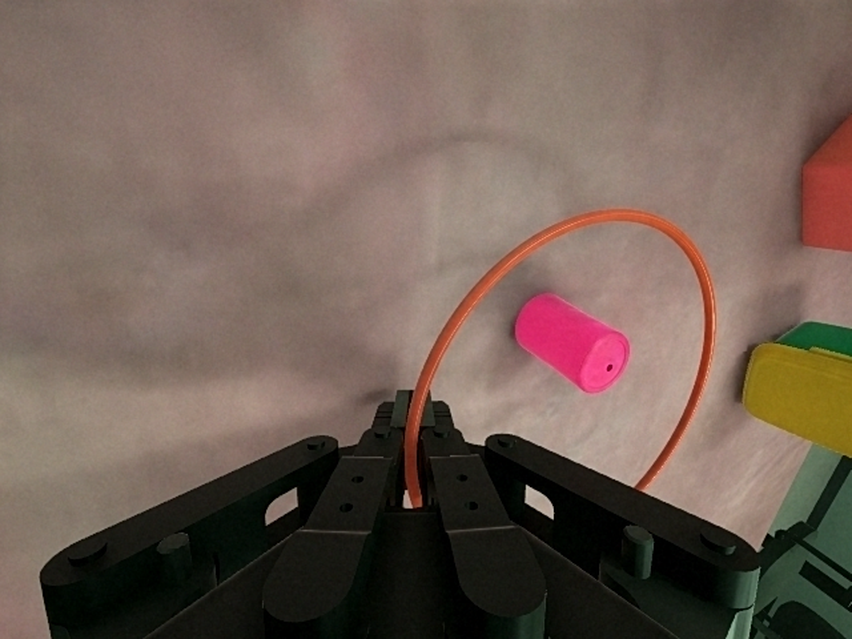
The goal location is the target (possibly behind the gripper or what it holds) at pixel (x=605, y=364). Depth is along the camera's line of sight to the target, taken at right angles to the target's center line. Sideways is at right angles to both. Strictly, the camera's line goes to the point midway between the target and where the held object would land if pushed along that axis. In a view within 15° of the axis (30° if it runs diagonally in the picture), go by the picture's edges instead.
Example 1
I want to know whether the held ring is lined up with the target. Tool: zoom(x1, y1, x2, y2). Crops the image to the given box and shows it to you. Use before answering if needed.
zoom(290, 109, 820, 639)
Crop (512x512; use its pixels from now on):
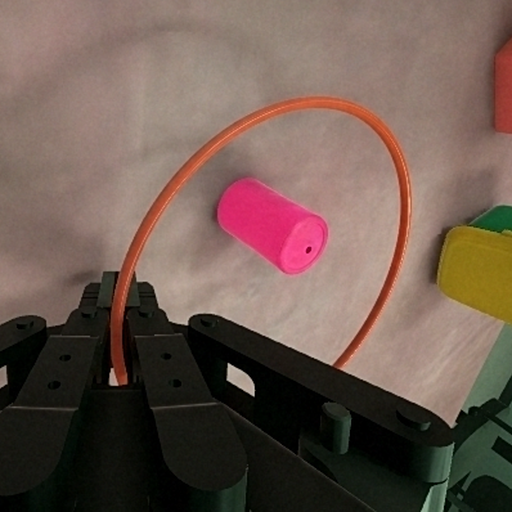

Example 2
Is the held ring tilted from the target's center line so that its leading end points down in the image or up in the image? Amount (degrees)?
2.8° down

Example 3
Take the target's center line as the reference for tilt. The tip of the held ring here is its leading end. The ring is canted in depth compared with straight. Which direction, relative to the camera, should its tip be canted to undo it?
Toward the camera

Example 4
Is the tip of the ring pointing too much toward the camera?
No

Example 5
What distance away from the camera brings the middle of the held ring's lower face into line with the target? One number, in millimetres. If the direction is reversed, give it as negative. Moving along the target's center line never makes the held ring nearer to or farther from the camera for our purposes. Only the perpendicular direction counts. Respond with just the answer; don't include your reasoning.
7.1

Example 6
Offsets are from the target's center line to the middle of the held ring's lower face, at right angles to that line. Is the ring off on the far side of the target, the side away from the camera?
No

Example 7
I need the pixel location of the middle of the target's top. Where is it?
(304, 246)

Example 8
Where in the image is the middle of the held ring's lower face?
(280, 286)

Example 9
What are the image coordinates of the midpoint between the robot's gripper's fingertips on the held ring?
(119, 299)

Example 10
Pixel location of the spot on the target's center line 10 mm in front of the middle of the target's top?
(325, 258)

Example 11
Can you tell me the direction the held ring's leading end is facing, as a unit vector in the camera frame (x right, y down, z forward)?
[-0.39, -0.29, 0.87]

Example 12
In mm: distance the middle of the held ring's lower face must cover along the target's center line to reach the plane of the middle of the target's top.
6.1 mm

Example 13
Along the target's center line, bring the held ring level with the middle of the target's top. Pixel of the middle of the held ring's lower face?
(269, 278)
